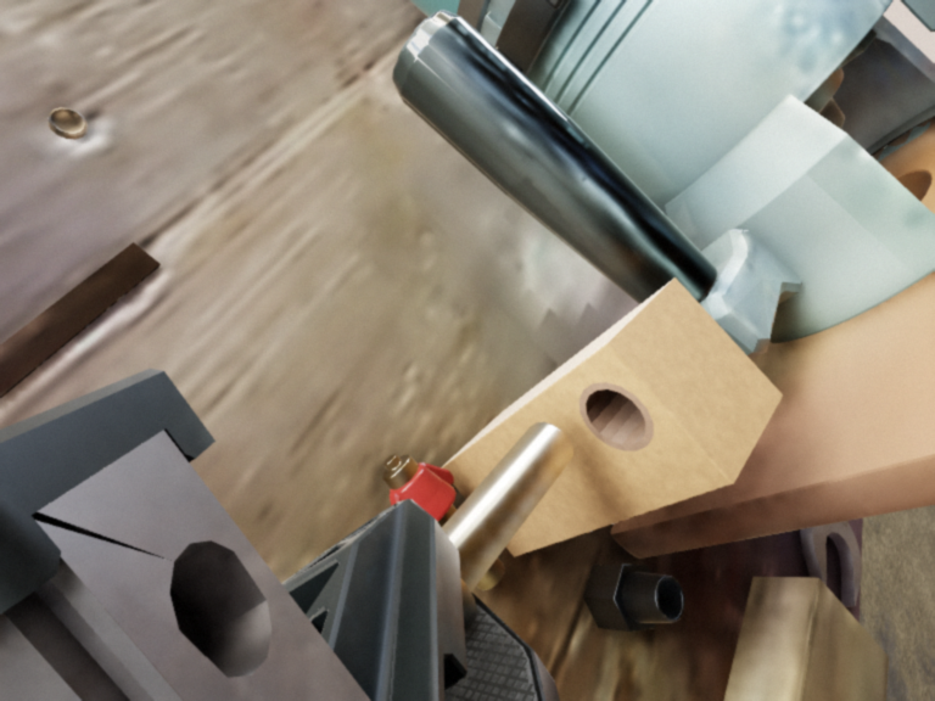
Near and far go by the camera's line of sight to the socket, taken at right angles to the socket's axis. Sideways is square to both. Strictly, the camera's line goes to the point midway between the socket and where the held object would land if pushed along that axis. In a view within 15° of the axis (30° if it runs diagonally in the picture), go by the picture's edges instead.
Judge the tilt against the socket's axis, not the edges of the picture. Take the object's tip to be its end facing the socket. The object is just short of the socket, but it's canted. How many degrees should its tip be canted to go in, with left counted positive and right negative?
-3°
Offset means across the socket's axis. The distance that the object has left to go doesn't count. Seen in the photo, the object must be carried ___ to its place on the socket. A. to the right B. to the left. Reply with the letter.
A
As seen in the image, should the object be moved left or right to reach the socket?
Right
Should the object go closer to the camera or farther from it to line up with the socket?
Closer
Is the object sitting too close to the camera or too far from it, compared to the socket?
Too far
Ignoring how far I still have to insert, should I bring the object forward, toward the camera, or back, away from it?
I should bring it forward.
